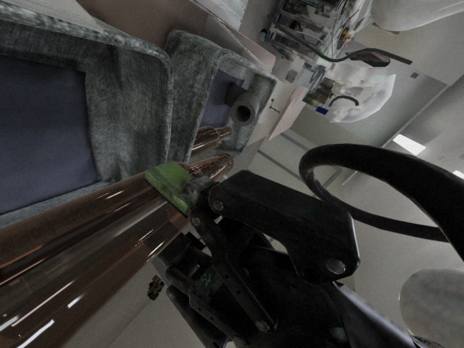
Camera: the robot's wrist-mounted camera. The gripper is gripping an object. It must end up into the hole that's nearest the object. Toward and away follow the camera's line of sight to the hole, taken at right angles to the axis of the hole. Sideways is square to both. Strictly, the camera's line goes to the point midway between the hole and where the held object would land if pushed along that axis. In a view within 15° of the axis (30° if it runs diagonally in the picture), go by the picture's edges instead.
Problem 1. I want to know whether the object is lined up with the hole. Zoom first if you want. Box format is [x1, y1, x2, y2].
[160, 70, 310, 220]
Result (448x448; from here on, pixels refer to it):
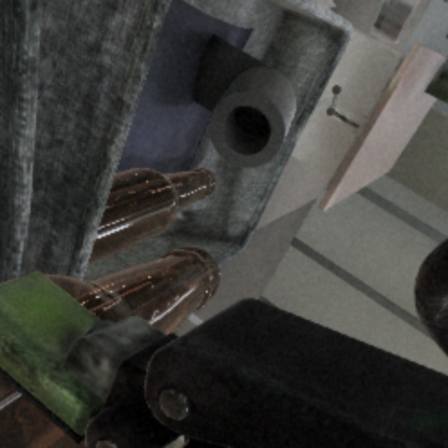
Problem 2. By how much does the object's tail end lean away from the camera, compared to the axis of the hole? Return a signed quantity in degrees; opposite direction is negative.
-11.1
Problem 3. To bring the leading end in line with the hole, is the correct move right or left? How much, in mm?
left, 10.7 mm
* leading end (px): (195, 273)
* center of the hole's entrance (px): (246, 131)
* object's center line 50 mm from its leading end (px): (133, 313)
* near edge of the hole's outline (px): (257, 109)
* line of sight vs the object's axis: 31.2°
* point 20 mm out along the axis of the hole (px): (239, 142)
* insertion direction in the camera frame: [0.25, -0.62, 0.74]
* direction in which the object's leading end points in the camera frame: [0.40, -0.35, 0.85]
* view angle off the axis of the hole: 22.9°
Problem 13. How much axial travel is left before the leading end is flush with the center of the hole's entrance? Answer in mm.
Hard to tell at this size: about 152 to 188 mm. A closer look would settle it.
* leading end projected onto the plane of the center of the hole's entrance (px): (259, 139)
